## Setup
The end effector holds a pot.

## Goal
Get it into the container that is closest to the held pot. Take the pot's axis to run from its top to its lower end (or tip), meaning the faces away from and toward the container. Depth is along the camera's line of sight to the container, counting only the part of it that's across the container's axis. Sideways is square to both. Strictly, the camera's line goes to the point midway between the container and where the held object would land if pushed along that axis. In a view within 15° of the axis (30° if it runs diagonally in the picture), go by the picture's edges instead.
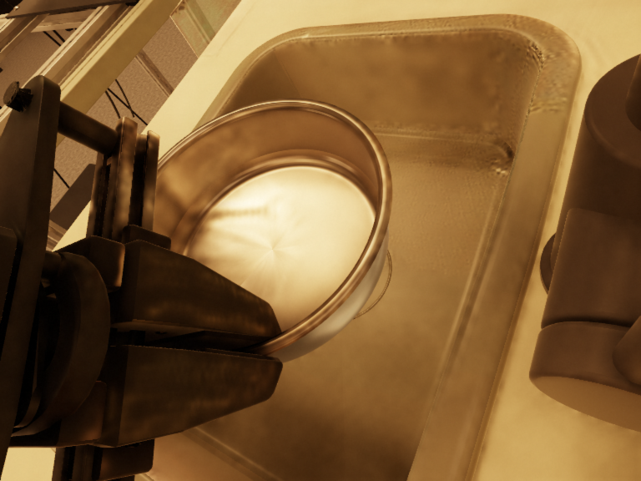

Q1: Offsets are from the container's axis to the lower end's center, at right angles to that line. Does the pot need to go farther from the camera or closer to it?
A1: Farther from the camera, by 19.1 mm.
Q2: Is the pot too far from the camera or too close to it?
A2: Too close to the camera, by 19.1 mm.
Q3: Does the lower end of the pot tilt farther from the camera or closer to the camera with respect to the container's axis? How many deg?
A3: 2° farther
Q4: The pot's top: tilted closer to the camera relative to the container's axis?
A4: Yes
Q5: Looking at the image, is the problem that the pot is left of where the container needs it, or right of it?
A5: It's left of it.
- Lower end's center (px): (273, 250)
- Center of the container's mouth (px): (294, 204)
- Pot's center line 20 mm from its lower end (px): (249, 222)
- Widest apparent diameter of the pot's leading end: 229 px
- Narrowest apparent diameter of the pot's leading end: 180 px
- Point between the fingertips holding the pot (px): (254, 352)
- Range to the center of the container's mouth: 17.2 cm
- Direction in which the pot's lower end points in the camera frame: [0.31, 0.49, 0.81]
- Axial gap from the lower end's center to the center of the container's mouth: 7.3 mm
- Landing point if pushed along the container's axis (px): (281, 259)
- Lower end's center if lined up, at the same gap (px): (287, 194)
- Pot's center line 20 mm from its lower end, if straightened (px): (248, 221)
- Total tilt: 2°
